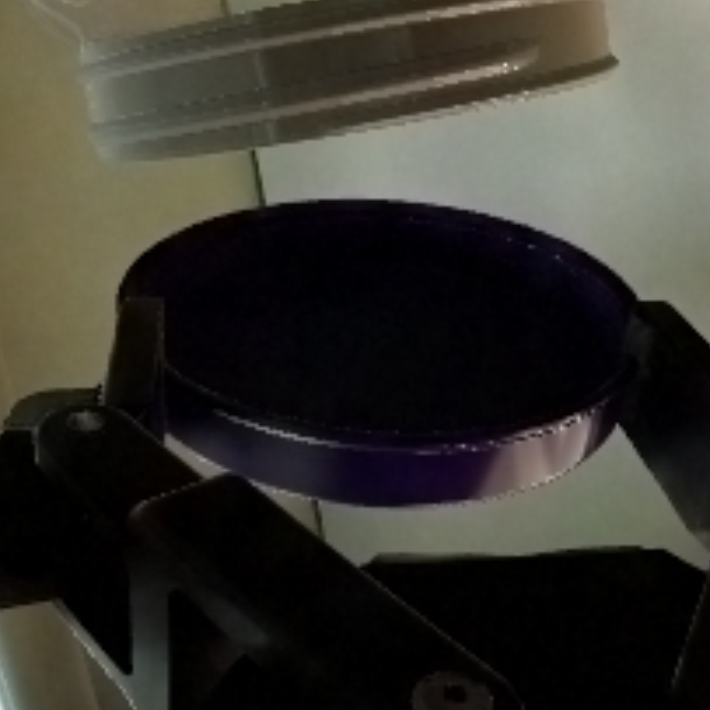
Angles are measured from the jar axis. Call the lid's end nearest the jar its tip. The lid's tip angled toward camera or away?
toward

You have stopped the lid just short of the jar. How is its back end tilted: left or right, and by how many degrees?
Left, 11°

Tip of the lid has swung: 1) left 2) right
2

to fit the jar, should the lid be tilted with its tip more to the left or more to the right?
left
